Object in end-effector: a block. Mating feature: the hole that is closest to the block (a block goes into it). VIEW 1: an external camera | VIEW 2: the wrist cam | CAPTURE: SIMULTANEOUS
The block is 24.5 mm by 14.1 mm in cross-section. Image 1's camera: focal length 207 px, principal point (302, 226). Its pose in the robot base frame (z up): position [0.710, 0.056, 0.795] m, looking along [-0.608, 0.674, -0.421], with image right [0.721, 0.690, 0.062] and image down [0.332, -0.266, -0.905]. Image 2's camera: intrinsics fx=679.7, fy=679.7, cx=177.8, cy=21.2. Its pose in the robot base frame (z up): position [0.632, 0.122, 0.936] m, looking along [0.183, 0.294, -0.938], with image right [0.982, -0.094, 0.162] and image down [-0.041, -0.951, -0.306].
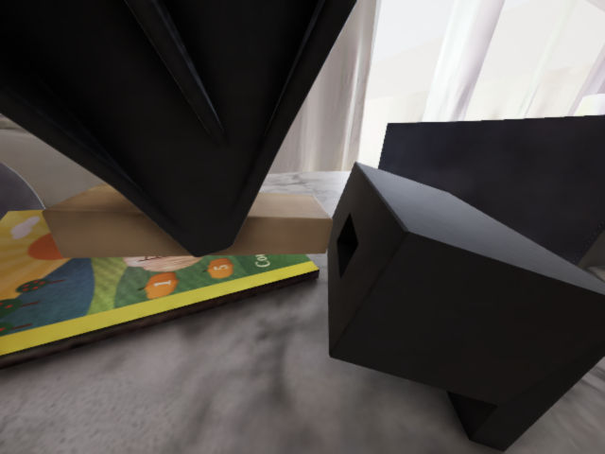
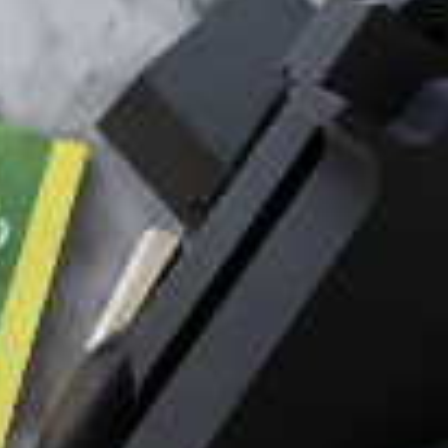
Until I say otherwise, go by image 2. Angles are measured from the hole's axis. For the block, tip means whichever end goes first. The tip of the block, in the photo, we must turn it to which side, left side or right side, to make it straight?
right

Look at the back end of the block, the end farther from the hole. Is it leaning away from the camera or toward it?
Away

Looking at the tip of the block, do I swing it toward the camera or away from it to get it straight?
Away

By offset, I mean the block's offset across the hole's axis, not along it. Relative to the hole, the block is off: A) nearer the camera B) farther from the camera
A

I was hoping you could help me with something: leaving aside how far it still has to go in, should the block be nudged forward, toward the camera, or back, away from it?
back
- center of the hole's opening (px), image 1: (345, 242)
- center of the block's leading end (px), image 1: (320, 222)
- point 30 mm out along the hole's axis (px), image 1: (269, 218)
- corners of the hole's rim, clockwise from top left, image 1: (349, 211), (358, 244), (340, 280), (336, 241)
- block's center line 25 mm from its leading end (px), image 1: (255, 220)
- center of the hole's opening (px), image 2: (234, 239)
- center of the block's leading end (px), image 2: (194, 253)
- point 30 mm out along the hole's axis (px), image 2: (155, 331)
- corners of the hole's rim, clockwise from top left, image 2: (189, 207), (211, 195), (283, 275), (255, 280)
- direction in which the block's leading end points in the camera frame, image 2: [0.45, -0.80, 0.41]
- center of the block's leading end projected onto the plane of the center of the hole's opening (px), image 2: (222, 221)
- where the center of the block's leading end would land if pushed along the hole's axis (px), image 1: (346, 230)

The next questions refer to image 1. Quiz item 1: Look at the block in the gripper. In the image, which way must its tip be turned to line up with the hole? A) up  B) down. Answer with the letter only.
B

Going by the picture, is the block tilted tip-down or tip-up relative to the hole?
tip-up
